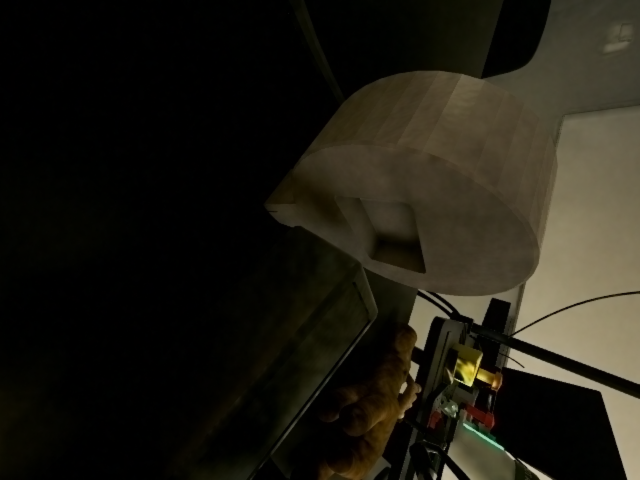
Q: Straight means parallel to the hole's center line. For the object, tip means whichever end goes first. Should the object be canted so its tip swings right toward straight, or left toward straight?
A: Left
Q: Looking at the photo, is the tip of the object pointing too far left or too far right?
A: It's pointing too far right.
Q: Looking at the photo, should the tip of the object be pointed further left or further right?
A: It should be pointed further left.
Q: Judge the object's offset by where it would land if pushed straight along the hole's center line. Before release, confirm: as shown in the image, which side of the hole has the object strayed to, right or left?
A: Left
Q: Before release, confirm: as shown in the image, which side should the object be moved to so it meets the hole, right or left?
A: Right
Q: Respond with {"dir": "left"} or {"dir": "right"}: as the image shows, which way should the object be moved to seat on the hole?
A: {"dir": "right"}
